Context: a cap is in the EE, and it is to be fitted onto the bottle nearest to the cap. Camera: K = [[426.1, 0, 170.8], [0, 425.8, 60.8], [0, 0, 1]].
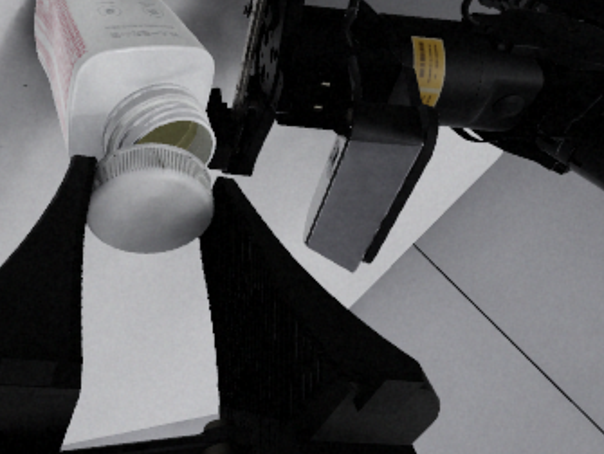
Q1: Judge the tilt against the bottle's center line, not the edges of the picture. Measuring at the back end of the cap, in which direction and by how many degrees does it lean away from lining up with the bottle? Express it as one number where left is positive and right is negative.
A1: +19°
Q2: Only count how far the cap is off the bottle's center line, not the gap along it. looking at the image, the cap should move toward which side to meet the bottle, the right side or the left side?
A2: the right side
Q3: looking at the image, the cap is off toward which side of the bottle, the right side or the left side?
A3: the left side
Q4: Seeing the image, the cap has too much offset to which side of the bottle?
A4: The left
